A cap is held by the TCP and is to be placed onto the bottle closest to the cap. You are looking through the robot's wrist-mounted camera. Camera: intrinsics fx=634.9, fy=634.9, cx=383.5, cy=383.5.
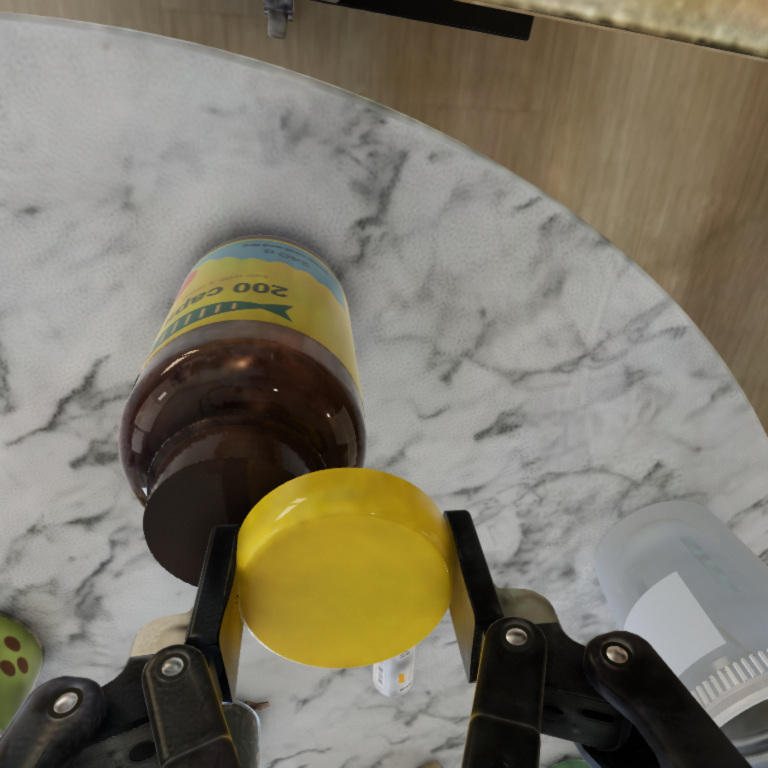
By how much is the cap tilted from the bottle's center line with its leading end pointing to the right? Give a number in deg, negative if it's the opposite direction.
1
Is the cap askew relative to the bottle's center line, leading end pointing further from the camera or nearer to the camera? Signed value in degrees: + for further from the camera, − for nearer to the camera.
0
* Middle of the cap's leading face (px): [344, 554]
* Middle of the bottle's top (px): [235, 530]
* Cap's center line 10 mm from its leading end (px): [345, 582]
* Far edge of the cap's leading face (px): [337, 629]
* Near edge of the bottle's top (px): [233, 456]
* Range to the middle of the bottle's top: 18.5 cm
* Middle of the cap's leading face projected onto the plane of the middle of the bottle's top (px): [341, 522]
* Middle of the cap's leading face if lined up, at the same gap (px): [230, 562]
